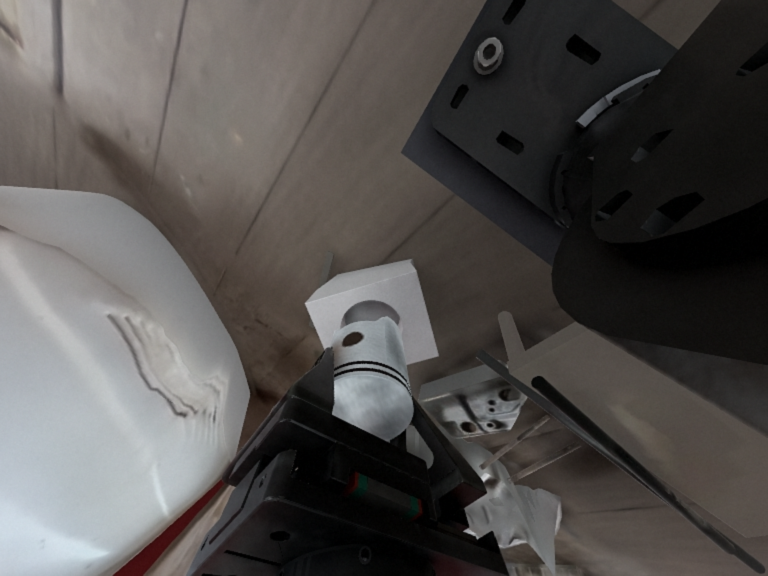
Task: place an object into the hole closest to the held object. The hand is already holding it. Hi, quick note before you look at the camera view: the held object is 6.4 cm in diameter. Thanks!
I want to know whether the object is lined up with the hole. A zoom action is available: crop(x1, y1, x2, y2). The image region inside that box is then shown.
crop(280, 220, 500, 440)
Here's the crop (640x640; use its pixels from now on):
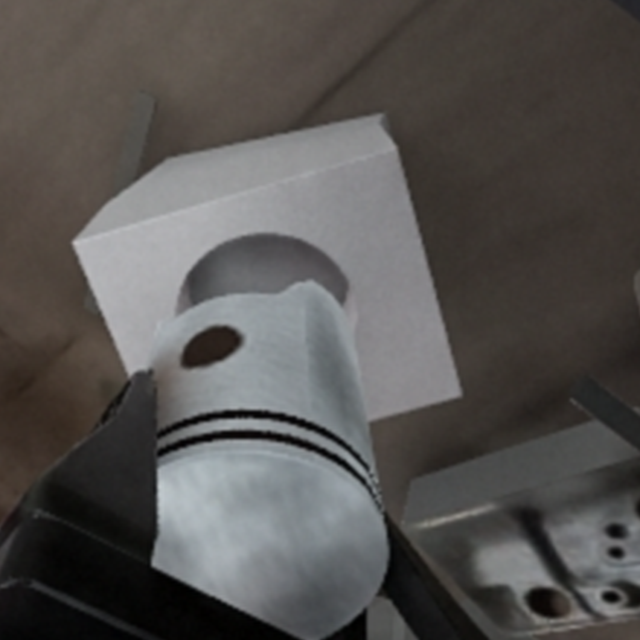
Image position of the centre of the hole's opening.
[266, 318]
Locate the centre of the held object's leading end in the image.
[254, 352]
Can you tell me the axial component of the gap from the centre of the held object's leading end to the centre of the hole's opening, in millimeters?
37.3
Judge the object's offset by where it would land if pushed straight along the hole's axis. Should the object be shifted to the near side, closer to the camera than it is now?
No
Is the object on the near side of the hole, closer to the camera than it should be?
Yes
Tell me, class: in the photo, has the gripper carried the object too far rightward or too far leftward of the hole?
It has carried it too far leftward.
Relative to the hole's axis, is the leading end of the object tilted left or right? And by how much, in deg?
1° left
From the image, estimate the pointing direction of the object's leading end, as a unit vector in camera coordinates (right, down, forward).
[-0.03, -0.41, 0.91]
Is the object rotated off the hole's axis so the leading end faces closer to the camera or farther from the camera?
Closer
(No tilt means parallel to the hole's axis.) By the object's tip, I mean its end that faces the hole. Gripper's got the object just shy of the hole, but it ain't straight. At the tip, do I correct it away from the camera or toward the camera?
Away
